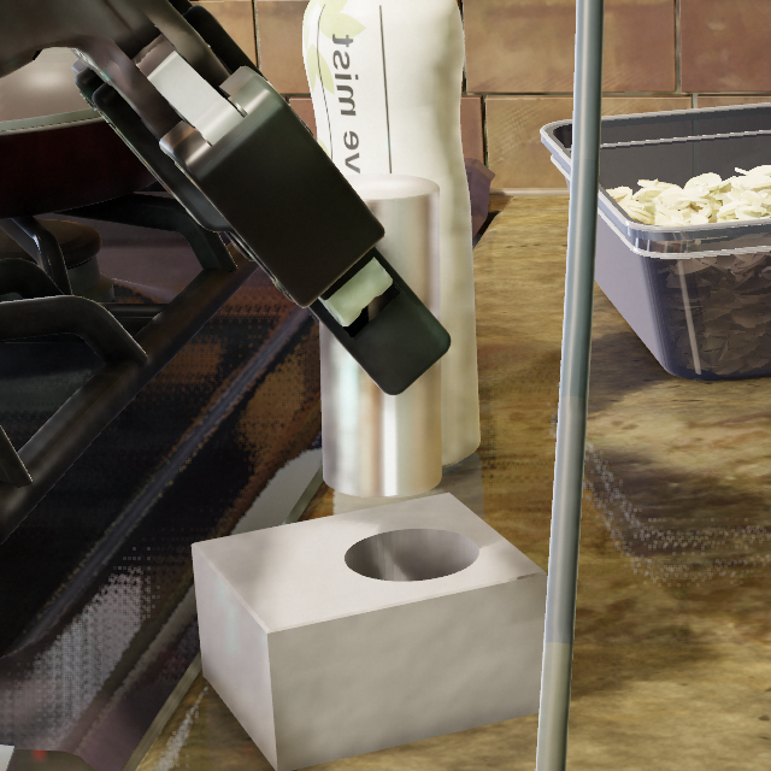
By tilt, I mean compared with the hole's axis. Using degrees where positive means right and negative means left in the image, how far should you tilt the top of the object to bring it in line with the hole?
-3°
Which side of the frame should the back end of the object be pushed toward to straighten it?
Left
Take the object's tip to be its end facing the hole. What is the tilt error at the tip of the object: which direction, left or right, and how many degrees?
Left, 3°
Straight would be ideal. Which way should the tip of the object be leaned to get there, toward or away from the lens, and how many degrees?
Away from the lens, 2°
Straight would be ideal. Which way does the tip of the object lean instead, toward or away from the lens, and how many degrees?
Toward the lens, 2°
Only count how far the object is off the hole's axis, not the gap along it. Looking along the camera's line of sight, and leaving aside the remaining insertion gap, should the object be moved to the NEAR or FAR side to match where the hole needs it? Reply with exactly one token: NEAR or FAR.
NEAR
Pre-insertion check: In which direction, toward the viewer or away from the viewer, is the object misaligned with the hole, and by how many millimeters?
Away from the viewer, 2 mm
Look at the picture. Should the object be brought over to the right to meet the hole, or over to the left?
right
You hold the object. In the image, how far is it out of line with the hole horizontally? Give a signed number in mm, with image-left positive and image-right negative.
+7 mm
